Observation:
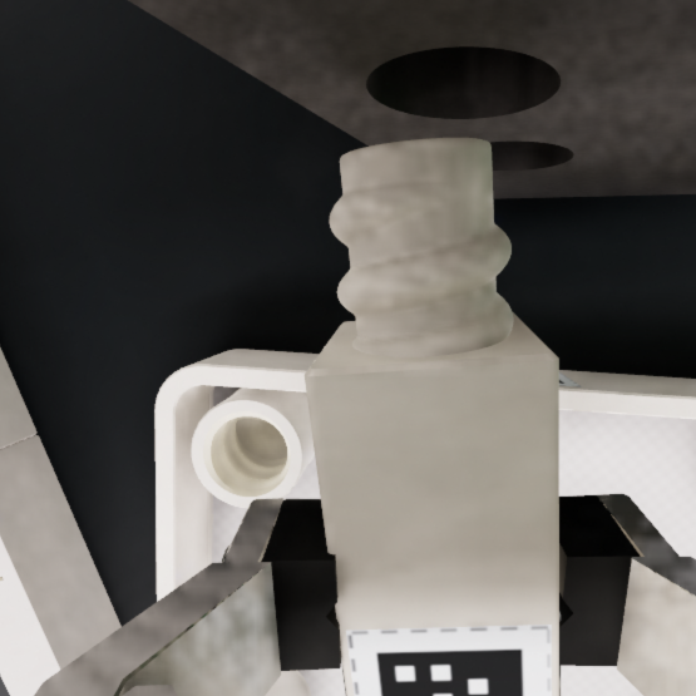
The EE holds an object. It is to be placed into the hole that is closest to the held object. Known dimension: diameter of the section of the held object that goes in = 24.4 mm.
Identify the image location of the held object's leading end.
(414, 150)
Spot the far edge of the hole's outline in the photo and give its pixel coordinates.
(456, 119)
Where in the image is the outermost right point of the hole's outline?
(557, 90)
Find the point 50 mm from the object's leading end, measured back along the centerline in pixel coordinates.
(437, 489)
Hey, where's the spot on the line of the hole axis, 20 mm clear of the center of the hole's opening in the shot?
(453, 243)
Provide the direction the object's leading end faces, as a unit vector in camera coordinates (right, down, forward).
[-0.08, -0.97, -0.25]
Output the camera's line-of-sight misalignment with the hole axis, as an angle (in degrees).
71 degrees
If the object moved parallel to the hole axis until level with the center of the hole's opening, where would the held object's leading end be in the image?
(417, 83)
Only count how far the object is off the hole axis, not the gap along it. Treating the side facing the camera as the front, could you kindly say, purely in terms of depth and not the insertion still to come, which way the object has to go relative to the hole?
Toward the back
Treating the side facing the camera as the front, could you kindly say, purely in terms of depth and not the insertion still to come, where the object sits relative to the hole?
In front of it
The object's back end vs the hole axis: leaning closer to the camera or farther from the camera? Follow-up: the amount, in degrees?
Farther, 7 degrees
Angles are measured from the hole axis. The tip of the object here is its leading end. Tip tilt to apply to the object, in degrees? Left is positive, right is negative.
-6°
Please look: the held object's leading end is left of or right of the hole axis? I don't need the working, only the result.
Left
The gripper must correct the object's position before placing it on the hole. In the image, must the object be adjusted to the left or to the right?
To the right
